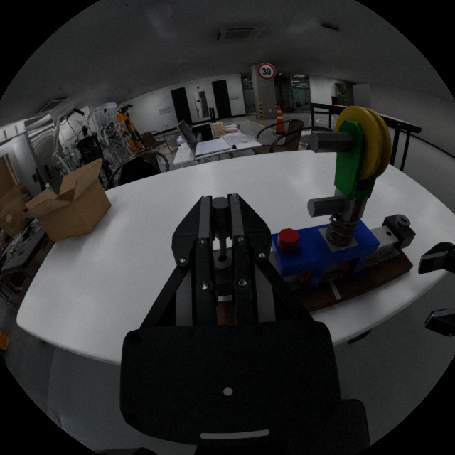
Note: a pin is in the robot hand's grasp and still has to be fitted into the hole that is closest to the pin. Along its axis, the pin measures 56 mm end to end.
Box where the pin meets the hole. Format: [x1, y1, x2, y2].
[170, 210, 270, 310]
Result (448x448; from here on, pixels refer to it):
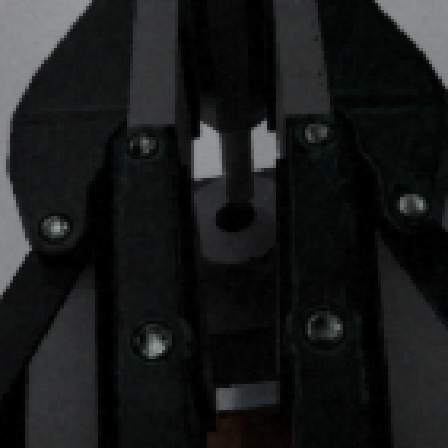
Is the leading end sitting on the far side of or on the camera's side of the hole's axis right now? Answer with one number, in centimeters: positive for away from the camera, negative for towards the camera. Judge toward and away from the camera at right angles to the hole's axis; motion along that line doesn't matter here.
0.1
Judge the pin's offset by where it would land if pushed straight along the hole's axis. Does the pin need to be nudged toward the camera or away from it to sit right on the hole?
Toward it
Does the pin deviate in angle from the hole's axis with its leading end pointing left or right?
left
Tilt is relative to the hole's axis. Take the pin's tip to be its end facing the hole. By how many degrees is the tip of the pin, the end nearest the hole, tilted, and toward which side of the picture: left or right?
6° to the left
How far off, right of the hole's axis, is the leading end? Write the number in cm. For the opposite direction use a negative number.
0.2
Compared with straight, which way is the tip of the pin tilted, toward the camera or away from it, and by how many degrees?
Away from the camera, 4°
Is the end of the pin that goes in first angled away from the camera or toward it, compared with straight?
away
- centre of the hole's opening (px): (235, 216)
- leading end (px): (240, 196)
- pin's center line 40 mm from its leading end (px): (229, 45)
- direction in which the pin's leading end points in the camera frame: [0.03, 0.74, 0.68]
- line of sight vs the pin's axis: 39 degrees
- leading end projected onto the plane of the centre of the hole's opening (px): (243, 209)
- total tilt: 8 degrees
